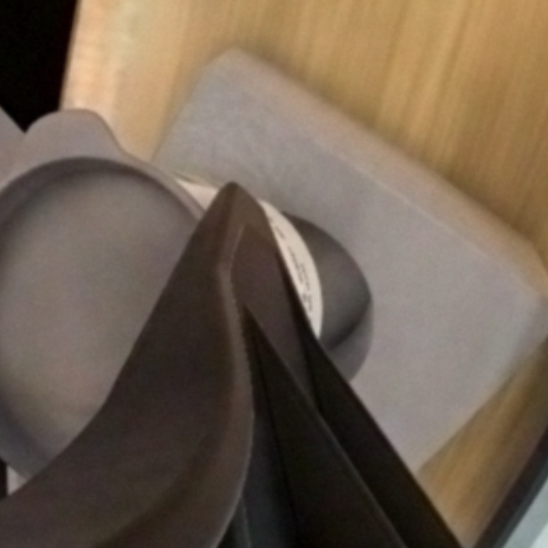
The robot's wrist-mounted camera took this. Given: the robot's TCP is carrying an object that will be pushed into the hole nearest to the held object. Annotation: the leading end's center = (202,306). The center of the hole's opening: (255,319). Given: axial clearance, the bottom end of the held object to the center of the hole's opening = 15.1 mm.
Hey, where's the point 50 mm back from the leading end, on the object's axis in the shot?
(92,326)
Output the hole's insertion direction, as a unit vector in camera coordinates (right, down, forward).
[0.19, -0.42, 0.89]
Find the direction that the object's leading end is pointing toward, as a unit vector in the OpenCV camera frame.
[0.38, -0.04, 0.92]
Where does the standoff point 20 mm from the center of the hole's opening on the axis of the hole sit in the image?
(243,358)
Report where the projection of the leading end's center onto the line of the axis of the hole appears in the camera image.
(246,348)
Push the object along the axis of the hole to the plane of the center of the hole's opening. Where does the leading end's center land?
(214,280)
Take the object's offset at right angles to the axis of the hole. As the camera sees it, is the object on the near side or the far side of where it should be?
the near side
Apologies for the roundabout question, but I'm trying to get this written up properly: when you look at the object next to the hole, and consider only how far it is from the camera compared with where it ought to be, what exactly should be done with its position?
Move it farther from the camera
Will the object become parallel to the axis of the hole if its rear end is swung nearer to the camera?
no
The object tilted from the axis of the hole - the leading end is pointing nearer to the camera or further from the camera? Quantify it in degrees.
further, 17°
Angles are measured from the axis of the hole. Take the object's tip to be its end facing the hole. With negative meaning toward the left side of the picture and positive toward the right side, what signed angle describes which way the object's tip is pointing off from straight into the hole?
+18°
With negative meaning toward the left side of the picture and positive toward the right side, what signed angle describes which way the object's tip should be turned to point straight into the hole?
-18°
